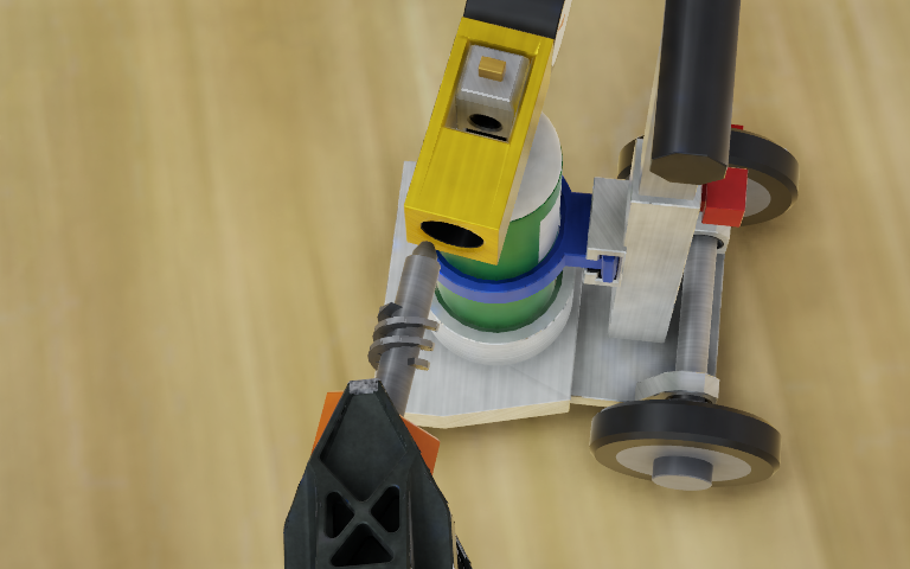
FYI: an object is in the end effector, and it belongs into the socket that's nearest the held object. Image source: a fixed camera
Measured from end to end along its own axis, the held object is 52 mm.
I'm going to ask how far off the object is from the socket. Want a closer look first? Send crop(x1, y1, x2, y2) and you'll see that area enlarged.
crop(330, 210, 550, 430)
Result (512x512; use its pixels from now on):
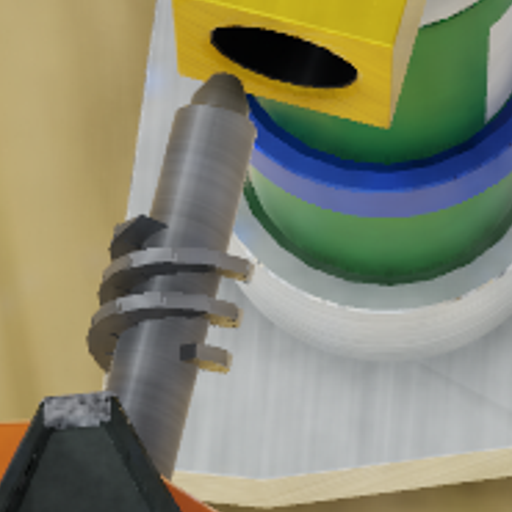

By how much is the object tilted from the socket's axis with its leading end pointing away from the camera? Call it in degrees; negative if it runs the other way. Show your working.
Leading end at (227, 77)
30 mm back along its center line: (144, 407)
If it were straight, that would be at (124, 410)
The difference has a component of 6.7 px towards the camera
At about 2.95 px/mm, that's 6.7 / 2.95 = 2.3 mm
Its back end leans asin(2.3 / 30) = 4° that way, so its leading end points away from the camera
Answer: 4

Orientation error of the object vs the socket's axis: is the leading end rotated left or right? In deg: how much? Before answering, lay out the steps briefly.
Leading end at (227, 77)
30 mm back along its center line: (144, 407)
If it were straight, that would be at (124, 410)
The difference has a component of 19.0 px right
At about 12.35 px/mm, that's 19.0 / 12.35 = 1.5 mm
Its back end leans asin(1.5 / 30) = 3° that way, so its leading end points left
Answer: left, 3°
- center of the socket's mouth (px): (282, 61)
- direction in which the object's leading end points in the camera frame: [0.22, -0.90, 0.37]
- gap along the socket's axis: 3.1 mm
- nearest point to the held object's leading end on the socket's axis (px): (272, 94)
